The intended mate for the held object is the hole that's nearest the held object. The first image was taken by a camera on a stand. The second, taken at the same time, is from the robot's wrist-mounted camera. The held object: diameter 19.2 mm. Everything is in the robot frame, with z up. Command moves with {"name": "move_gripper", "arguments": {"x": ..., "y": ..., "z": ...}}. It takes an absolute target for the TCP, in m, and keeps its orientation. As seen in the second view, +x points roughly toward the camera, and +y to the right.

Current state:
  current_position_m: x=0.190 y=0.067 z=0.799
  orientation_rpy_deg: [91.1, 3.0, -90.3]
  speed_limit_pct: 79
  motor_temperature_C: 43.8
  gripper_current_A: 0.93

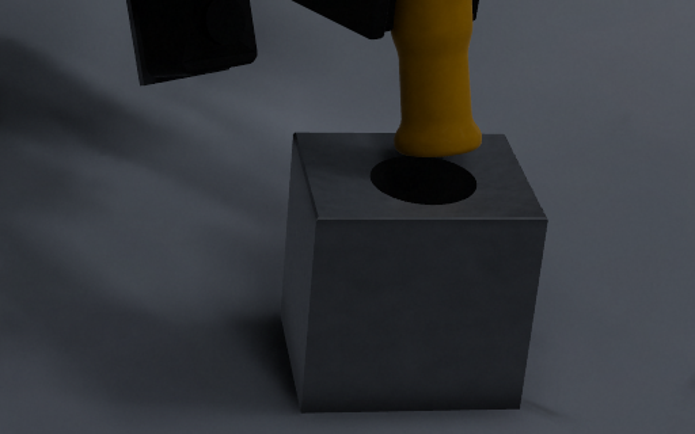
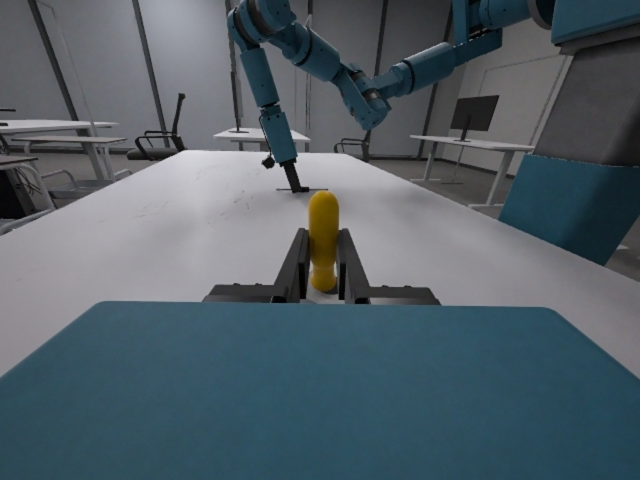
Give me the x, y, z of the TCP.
x=0.190 y=0.067 z=0.799

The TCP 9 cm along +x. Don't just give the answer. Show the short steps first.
Now at x=0.190 y=0.067 z=0.799
Move by x=0.090 y=0.000 z=0.000
x: 0.190 + 0.090 = 0.280
y: 0.067 + 0.000 = 0.067
z: 0.799 + 0.000 = 0.799
Answer: {"name": "move_gripper", "arguments": {"x": 0.280, "y": 0.067, "z": 0.799}}
